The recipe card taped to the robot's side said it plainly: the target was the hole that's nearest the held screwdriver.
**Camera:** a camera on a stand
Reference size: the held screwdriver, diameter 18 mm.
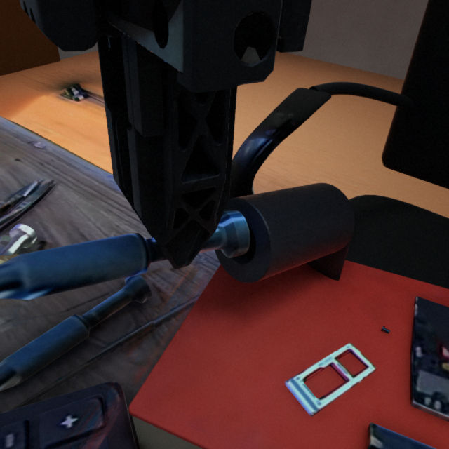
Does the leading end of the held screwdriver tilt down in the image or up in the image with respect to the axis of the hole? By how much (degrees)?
3° down

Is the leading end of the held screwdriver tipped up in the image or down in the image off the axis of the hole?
Down

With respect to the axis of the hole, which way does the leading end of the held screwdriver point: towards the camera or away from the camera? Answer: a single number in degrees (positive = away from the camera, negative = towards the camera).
-14

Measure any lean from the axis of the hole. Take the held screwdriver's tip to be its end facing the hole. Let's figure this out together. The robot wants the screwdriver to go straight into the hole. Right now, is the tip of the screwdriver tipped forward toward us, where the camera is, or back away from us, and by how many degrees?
Forward toward us, 14 degrees.

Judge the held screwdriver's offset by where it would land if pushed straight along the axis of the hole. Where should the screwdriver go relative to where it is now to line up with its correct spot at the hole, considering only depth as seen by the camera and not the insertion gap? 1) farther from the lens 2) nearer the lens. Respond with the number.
1

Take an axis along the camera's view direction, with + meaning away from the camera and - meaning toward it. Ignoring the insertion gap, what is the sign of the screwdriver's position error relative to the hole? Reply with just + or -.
-
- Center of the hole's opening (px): (239, 241)
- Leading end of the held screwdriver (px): (238, 232)
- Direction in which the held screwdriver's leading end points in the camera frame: [0.89, -0.17, 0.43]
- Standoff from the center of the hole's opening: 2.5 mm
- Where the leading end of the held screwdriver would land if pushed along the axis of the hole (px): (243, 231)
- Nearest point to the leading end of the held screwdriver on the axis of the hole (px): (234, 242)
